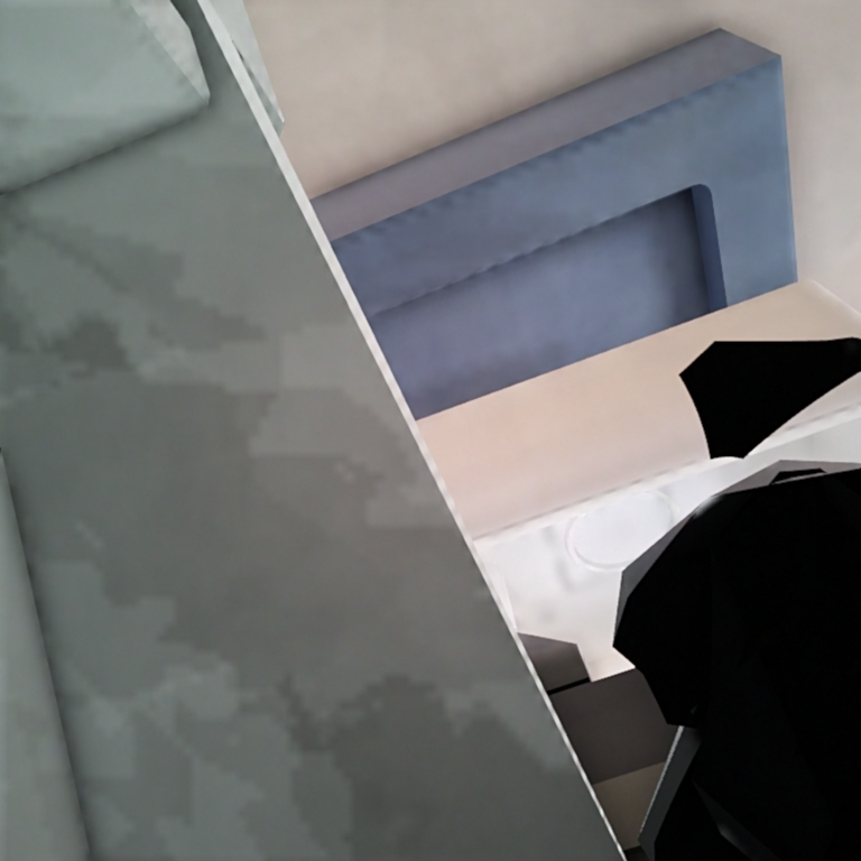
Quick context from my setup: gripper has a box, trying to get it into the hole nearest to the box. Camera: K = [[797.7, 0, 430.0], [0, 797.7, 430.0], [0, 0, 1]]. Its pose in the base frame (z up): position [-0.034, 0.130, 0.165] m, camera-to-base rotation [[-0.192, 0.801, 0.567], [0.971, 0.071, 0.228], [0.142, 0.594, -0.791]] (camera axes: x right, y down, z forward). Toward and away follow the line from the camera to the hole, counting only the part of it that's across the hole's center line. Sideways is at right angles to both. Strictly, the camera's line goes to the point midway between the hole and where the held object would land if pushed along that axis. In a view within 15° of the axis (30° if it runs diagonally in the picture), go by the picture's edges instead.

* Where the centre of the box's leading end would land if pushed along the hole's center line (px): (578, 438)
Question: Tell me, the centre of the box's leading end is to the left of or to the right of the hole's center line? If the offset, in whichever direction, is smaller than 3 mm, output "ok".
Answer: Right
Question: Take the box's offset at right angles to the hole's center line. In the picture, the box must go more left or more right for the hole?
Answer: More left
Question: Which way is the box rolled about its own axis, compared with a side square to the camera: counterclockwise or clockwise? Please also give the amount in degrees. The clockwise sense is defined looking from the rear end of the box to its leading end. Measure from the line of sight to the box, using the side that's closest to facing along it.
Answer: 8° clockwise
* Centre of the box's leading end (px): (618, 522)
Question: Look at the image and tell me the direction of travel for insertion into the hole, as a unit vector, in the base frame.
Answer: [0.00, 0.00, -1.00]
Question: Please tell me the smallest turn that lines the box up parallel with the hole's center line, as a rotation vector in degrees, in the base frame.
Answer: [0, 0, 0]
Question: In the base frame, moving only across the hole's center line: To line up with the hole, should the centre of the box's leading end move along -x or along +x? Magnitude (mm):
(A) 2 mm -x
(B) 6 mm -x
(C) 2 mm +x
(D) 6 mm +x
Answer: A
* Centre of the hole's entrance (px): (548, 429)
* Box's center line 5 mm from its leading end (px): (627, 539)
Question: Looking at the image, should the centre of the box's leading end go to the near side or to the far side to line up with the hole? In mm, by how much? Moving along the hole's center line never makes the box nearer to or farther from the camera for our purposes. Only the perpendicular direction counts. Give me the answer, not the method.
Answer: 6 mm to the near side
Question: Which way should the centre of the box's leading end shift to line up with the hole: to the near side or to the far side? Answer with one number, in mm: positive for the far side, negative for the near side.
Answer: -6
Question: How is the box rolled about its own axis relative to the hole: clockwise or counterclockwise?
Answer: Clockwise
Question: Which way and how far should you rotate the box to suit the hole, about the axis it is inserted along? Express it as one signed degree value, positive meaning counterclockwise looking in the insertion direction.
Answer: +2°
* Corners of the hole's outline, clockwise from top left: (285, 348), (709, 178), (753, 492), (433, 607)
